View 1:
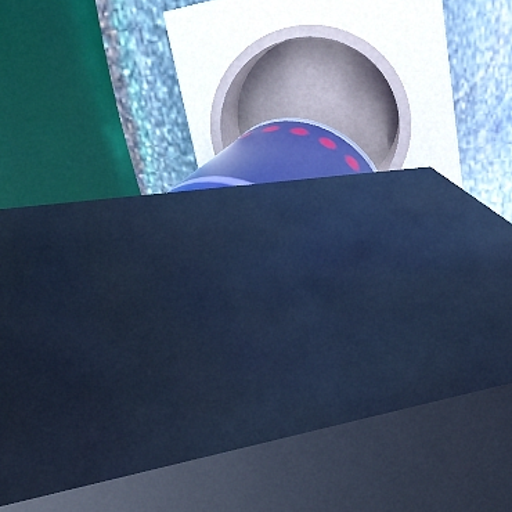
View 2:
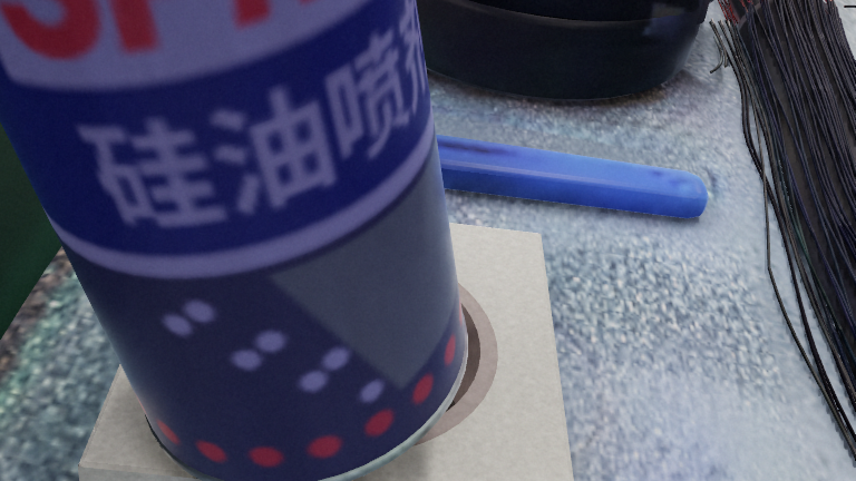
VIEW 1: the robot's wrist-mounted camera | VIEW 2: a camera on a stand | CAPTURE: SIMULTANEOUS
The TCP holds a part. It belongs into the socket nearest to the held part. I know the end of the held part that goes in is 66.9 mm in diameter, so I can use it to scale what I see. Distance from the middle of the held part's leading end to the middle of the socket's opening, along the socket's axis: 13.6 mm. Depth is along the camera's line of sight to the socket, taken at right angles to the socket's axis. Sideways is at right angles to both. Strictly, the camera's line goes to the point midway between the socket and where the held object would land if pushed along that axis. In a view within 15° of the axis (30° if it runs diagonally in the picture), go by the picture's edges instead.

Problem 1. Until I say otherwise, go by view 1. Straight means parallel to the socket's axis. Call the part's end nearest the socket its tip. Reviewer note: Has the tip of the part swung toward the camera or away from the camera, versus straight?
The tip has swung 13.7° toward the camera.
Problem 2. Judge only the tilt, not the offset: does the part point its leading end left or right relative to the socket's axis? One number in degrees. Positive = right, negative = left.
7.7
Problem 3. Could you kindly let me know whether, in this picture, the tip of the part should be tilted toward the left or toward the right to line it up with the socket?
The tip should be tilted toward the left.
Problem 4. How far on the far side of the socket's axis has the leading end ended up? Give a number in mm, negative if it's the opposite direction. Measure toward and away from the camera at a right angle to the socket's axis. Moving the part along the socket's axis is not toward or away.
23
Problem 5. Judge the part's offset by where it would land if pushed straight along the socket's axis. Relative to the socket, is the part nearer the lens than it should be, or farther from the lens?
Farther
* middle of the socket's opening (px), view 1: [306, 129]
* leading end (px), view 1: [299, 204]
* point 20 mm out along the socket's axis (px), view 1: [299, 140]
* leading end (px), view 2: [307, 359]
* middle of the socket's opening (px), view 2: [338, 333]
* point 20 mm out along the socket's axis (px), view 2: [345, 265]
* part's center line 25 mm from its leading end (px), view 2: [279, 270]
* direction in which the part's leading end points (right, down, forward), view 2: [0.13, 0.75, 0.65]
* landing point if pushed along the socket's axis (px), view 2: [303, 406]
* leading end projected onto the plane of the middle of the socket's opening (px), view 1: [304, 193]
